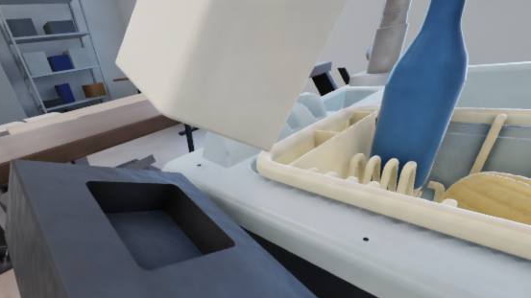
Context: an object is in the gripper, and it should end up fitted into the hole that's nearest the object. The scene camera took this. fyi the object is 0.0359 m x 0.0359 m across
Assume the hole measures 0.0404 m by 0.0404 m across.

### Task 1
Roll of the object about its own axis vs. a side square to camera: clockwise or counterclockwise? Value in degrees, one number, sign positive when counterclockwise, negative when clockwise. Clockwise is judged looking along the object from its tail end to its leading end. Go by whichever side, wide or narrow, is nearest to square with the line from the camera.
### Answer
34
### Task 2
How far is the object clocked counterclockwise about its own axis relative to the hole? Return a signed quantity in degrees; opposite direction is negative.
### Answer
-9
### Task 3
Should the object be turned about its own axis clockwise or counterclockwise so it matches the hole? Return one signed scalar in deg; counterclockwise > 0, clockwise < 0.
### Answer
9
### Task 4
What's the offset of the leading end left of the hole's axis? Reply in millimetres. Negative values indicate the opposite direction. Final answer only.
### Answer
5
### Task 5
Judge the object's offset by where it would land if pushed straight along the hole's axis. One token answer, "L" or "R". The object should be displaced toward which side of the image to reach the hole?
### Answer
R
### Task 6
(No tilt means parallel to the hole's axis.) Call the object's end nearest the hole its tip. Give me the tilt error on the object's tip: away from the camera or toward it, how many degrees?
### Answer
Away from the camera, 2°
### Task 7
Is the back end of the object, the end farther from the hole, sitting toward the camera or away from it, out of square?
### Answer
Toward the camera
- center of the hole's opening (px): (164, 214)
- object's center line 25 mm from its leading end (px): (238, 5)
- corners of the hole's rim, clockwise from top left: (83, 180), (175, 183), (238, 245), (142, 272)
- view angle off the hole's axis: 59 degrees
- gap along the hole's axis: 34 mm
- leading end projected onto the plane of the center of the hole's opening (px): (151, 209)
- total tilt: 2 degrees
